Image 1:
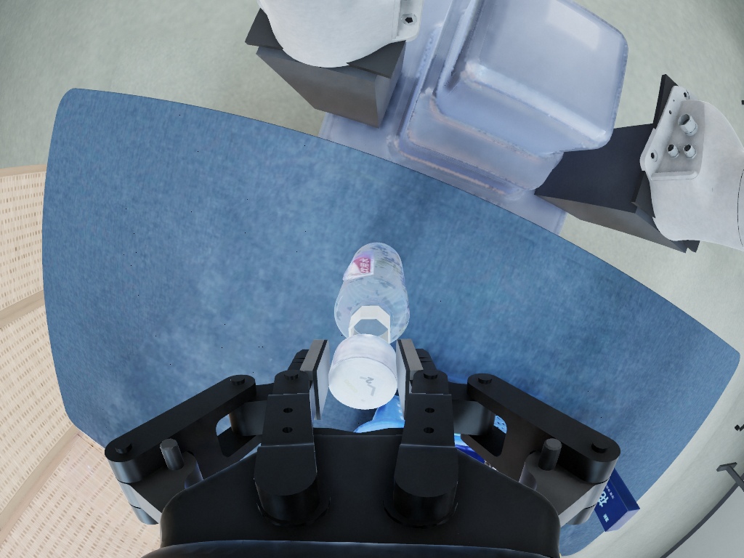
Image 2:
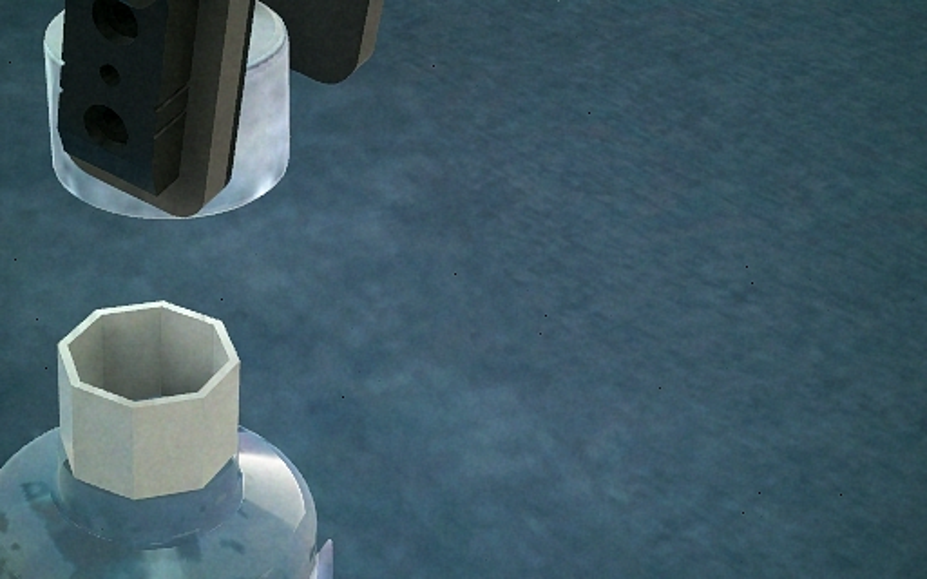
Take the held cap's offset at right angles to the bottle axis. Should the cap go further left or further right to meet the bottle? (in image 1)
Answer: right

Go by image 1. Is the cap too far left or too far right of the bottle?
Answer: left

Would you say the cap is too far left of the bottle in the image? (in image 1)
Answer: Yes

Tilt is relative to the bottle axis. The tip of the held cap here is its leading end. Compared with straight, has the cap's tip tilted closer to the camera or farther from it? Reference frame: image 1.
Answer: Closer to the camera.

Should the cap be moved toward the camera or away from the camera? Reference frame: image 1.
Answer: away from the camera

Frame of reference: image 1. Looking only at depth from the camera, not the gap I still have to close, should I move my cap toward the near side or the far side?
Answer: Toward the far side.

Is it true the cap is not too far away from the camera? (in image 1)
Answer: Yes
